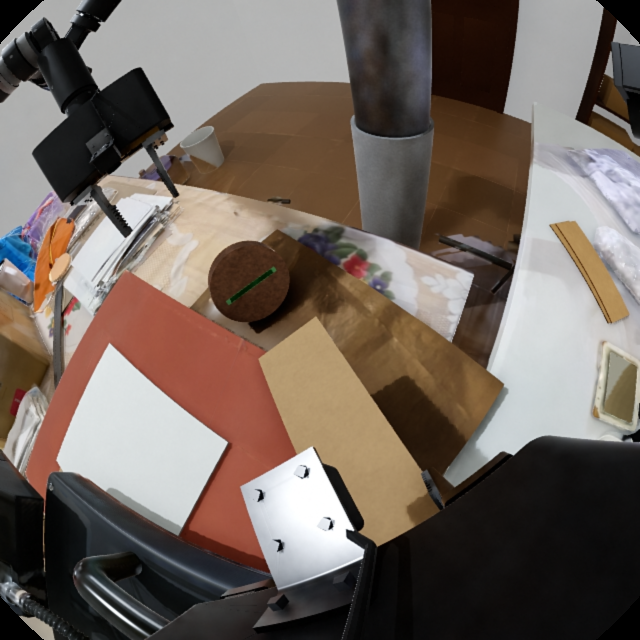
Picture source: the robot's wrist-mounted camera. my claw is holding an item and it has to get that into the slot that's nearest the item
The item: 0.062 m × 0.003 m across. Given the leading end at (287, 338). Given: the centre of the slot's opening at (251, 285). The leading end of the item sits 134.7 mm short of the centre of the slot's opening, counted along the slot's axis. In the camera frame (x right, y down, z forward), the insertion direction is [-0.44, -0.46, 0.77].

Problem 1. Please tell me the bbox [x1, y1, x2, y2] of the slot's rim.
[228, 268, 273, 303]
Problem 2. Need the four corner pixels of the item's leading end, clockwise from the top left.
(258, 358), (316, 316), (317, 318), (260, 360)
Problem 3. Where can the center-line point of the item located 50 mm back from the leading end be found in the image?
(309, 381)
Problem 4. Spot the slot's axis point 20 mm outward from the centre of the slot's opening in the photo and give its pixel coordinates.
(255, 291)
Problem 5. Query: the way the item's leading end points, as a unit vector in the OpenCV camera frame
[-0.40, -0.58, 0.71]
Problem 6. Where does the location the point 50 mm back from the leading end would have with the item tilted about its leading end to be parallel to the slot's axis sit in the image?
(312, 374)
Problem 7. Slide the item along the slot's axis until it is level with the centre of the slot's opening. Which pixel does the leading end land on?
(249, 282)
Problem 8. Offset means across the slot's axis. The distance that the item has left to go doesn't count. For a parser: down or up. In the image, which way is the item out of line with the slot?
up
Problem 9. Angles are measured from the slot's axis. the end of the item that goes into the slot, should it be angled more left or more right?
left
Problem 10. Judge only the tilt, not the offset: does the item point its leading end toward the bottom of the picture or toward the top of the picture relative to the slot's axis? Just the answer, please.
Up
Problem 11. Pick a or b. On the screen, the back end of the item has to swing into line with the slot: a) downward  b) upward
b
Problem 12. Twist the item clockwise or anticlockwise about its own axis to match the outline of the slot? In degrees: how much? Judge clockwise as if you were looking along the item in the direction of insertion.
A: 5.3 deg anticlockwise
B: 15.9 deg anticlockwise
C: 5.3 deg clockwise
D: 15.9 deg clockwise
C
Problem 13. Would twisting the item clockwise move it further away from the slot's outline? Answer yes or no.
No
